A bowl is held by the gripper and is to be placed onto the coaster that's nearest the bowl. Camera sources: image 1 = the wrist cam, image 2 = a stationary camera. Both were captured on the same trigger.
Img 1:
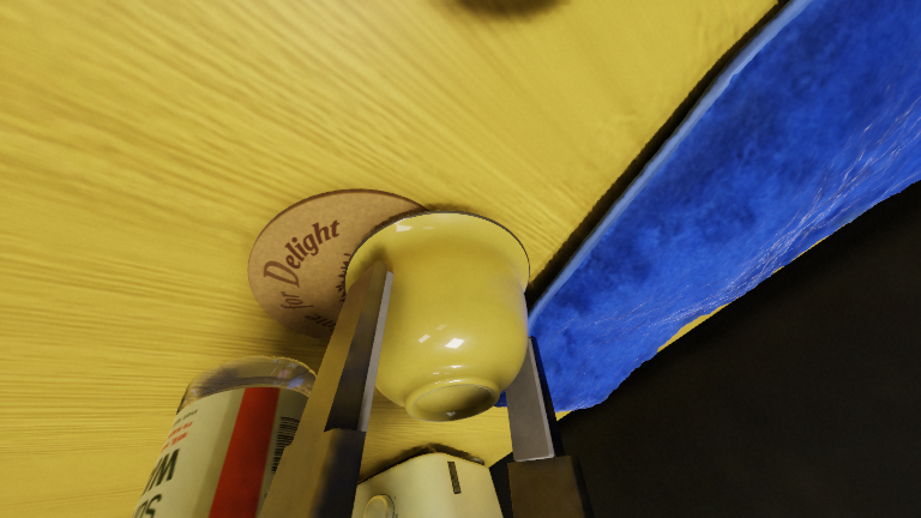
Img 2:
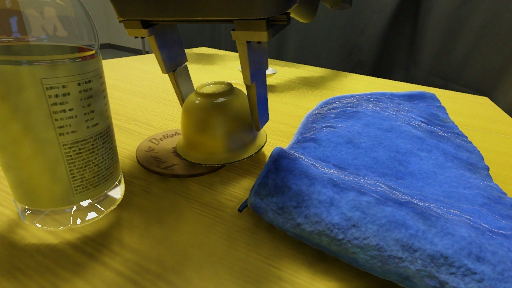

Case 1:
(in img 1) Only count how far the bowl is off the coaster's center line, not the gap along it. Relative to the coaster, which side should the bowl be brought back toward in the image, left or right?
Left
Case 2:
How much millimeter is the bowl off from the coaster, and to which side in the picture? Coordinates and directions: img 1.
35 mm to the right
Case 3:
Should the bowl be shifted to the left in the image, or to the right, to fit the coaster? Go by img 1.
It should be shifted to the left.
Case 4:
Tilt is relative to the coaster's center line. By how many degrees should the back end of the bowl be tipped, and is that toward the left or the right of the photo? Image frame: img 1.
9.1°, toward the right.
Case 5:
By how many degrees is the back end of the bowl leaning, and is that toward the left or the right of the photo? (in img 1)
9.1°, toward the left.
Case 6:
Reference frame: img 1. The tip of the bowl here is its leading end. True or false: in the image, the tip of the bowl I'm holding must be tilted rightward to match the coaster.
False
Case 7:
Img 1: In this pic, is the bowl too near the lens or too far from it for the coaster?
Too far
